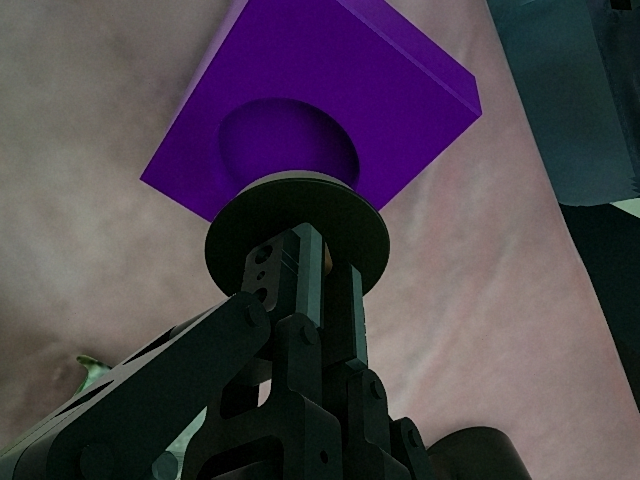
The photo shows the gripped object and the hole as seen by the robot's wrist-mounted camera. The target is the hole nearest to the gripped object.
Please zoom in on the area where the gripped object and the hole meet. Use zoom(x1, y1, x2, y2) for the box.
zoom(200, 0, 590, 390)
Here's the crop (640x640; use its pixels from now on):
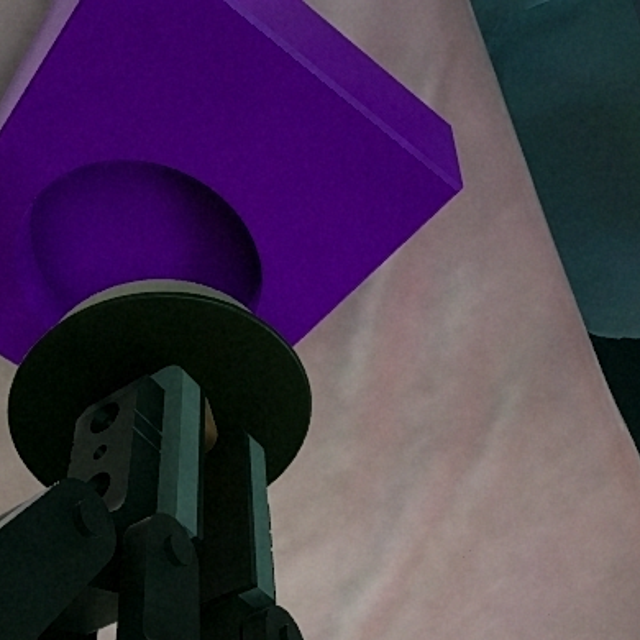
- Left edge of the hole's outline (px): (16, 238)
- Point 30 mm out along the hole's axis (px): (112, 350)
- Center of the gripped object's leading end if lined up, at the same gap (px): (103, 374)
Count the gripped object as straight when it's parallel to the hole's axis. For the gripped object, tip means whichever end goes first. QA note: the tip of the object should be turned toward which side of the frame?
Right
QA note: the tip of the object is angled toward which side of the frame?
Left
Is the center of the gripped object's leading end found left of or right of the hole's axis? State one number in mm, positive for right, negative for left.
11.4
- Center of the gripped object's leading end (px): (159, 378)
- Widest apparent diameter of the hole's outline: 252 px
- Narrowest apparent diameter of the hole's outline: 208 px
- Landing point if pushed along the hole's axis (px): (185, 279)
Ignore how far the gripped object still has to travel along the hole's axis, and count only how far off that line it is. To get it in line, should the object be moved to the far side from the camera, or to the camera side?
To the far side from the camera, 3.3 mm.
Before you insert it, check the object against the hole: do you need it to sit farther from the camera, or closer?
Farther
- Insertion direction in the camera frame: [0.13, -0.64, 0.76]
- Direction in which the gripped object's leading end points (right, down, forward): [-0.07, -0.64, 0.77]
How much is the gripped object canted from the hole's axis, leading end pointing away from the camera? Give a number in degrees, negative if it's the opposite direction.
3
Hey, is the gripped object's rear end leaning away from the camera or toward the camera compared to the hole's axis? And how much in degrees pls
Toward, 3°
